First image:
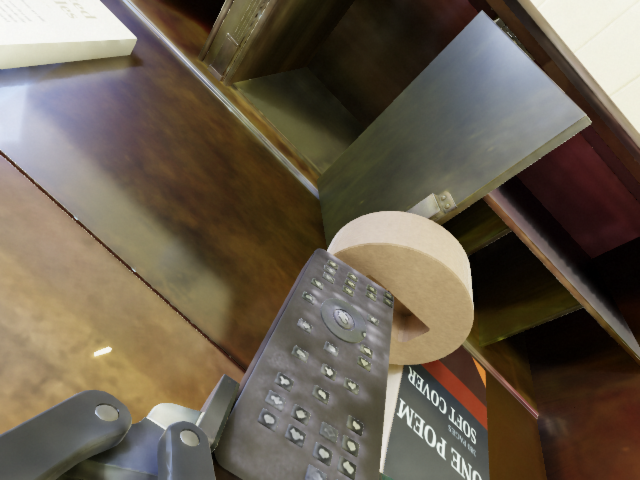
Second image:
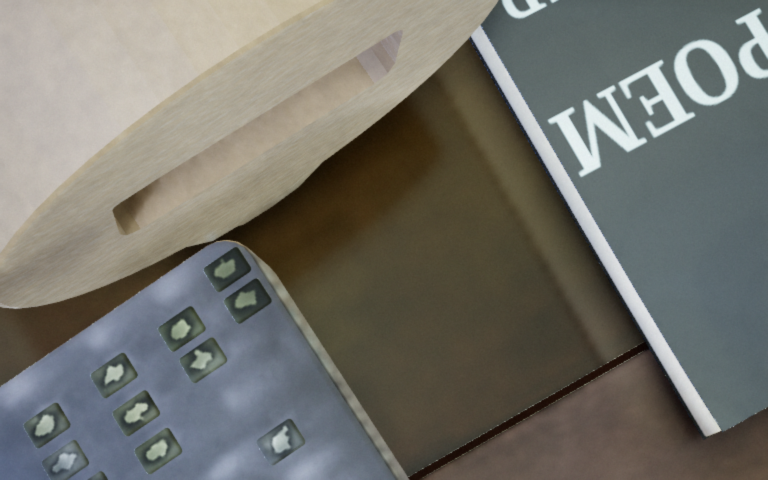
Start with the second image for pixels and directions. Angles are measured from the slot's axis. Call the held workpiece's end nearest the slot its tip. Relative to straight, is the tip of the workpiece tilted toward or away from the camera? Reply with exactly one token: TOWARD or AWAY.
AWAY
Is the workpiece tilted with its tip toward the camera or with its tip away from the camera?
It's tilted 7° with its tip away from the camera.
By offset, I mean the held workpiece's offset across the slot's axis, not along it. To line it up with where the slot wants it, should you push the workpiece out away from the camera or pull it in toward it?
Push out
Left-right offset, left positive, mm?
42 mm
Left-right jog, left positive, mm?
-42 mm
